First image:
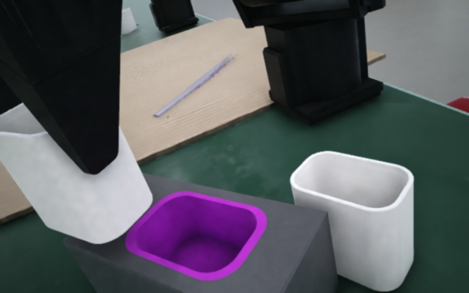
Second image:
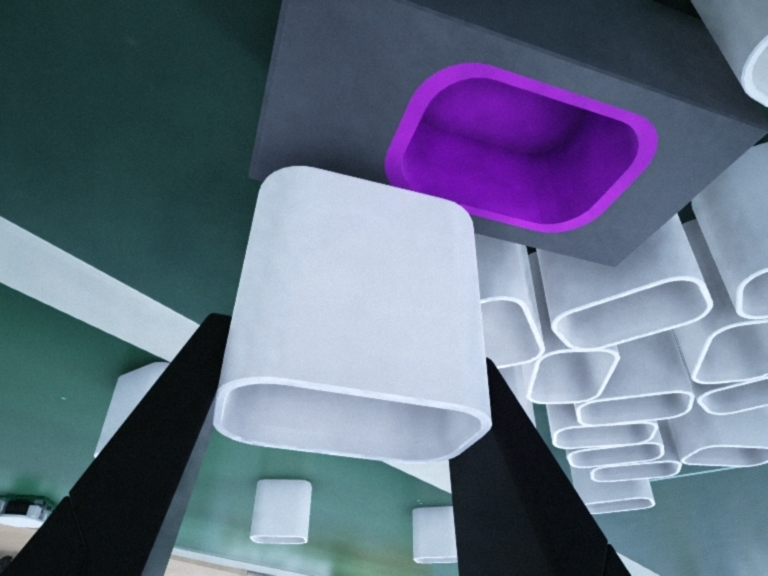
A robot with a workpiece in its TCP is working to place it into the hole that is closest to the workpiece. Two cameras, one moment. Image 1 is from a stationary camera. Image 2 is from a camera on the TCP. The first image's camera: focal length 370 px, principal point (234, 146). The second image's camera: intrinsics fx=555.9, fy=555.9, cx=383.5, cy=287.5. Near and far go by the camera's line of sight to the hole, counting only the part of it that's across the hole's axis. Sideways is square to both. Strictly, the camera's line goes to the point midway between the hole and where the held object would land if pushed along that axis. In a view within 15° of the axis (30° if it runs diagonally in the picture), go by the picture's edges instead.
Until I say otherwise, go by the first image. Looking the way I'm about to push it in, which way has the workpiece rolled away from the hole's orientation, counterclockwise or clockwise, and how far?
Counterclockwise, 2°.
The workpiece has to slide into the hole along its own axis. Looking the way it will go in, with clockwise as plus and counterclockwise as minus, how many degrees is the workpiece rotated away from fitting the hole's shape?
-2°
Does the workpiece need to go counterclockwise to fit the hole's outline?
No
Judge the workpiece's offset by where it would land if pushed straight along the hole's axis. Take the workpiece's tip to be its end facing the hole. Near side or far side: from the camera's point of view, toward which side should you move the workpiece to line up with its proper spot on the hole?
Near side
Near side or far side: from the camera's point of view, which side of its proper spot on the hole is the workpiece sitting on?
Far side
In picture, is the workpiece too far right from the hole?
No
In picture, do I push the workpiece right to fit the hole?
Yes
